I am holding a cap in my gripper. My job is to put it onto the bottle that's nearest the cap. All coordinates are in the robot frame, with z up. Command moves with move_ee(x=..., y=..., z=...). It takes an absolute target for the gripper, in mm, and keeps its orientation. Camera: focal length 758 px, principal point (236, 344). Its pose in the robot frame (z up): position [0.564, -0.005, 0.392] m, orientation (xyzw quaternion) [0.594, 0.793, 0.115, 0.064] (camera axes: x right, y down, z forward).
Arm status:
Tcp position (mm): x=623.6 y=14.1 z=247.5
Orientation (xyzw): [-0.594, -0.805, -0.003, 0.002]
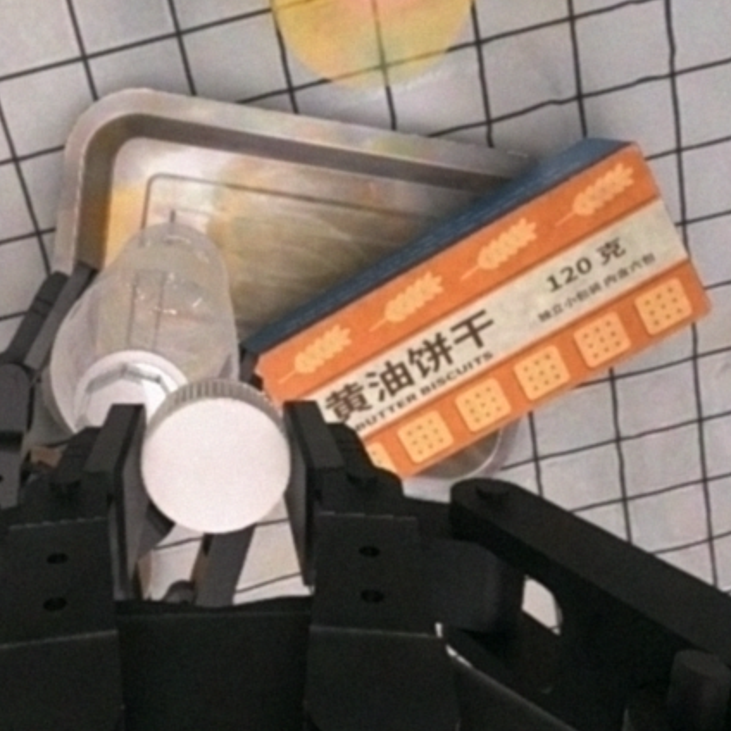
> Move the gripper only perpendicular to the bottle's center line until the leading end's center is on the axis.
move_ee(x=632.9, y=-5.0, z=247.5)
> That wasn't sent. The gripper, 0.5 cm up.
move_ee(x=623.6, y=14.1, z=252.5)
